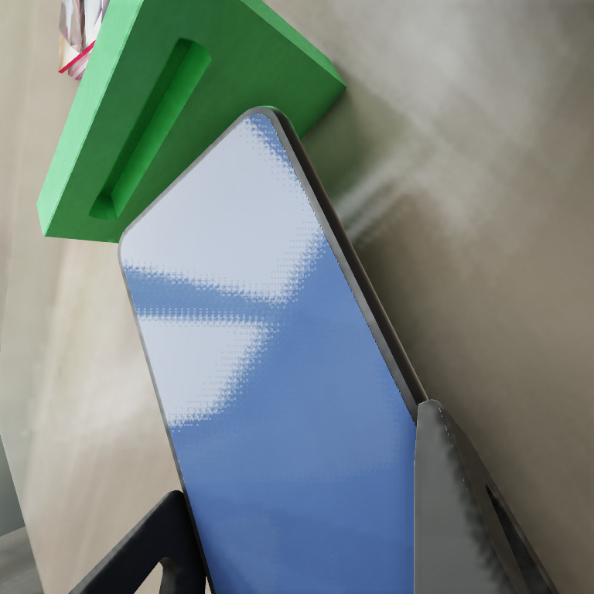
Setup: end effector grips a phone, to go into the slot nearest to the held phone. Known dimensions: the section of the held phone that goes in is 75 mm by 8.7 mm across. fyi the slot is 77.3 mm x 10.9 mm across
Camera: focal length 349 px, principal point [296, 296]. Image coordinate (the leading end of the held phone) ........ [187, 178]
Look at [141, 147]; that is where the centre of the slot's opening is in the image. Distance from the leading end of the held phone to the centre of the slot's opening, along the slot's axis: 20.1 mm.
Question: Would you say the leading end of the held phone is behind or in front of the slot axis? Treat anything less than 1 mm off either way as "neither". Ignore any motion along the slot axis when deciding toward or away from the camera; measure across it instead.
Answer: In front
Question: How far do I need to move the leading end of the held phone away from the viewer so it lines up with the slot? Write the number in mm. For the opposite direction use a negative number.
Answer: 3.5
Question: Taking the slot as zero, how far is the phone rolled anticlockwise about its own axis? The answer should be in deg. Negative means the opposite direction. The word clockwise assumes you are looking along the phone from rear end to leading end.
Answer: -10
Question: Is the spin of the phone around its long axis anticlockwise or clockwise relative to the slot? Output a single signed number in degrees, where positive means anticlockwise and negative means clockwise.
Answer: -10
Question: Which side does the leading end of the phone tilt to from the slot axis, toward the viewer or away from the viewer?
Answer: Toward
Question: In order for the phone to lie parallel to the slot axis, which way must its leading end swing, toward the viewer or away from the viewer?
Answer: Away
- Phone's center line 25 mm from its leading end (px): [211, 245]
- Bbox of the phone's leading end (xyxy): [123, 105, 264, 234]
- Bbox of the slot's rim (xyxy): [88, 39, 210, 219]
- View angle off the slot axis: 44°
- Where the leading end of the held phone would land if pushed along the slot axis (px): [169, 132]
